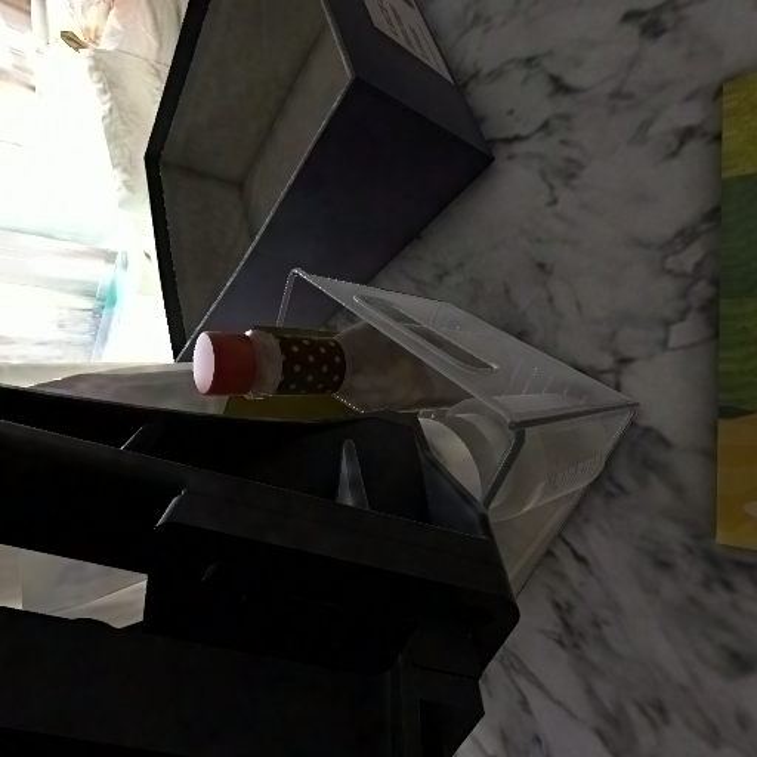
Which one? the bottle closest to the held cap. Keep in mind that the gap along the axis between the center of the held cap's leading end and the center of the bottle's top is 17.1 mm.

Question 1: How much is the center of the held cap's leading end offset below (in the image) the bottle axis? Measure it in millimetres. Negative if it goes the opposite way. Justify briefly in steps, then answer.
Leading end at (428, 479), bottle at (453, 465)
Gap along the axis ≈ 17.1 mm
Pushed straight on, it lands at (455, 472)
Its miss has a component of 7.5 px toward the bottom of the picture
Scale that way ≈ 2.56 px/mm
Offset = 7.5 / 2.56 = 2.9 mm
=> 2.9
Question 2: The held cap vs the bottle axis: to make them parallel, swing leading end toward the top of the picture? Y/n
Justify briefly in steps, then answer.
Leading end at (428, 479)
10 mm back along its center line: (410, 485)
If it were straight, that would be at (409, 484)
The difference has a component of 1.8 px toward the bottom of the picture
At about 2.89 px/mm, that's 1.8 / 2.89 = 0.6 mm
Its rear end leans asin(0.6 / 10) = 3° that way, so its leading end points toward the top of the picture
=> no
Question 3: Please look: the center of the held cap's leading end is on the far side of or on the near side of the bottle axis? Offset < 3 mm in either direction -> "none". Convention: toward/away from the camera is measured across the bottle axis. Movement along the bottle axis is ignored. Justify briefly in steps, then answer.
Leading end at (428, 479), bottle at (453, 465)
Gap along the axis ≈ 17.1 mm
Pushed straight on, it lands at (455, 472)
Its miss has a component of 0.8 px to the near side
Scale that way ≈ 1.95 px/mm
Offset = 0.8 / 1.95 = 0.4 mm
=> none
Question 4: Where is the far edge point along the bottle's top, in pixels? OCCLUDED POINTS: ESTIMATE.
(417, 474)
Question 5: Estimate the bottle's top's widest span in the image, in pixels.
103
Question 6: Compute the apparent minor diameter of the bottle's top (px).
78
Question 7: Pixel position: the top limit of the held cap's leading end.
(409, 419)
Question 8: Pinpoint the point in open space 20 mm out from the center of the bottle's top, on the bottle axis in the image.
(420, 472)
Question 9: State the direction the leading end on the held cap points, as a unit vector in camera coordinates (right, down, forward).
[0.71, -0.06, 0.70]
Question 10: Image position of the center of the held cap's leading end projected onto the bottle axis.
(425, 471)
